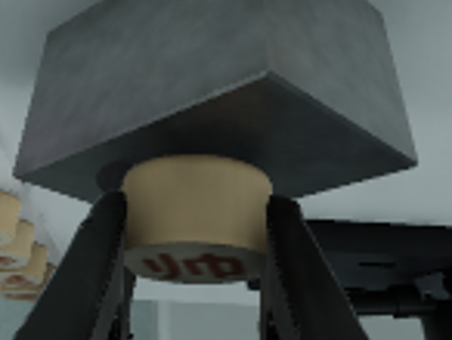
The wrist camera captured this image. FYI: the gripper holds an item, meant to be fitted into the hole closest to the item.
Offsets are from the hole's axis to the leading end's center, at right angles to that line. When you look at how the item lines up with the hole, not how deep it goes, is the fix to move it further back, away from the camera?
Yes
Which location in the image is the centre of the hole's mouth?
x=172, y=184
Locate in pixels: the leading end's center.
x=197, y=180
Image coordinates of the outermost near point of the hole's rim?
x=172, y=153
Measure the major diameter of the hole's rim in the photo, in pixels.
153 px
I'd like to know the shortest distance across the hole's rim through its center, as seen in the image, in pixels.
56 px
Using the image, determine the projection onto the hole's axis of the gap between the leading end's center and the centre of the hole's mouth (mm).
4.0 mm
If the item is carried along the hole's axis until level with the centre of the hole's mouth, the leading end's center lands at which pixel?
x=197, y=156
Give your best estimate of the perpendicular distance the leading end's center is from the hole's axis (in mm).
14.4 mm
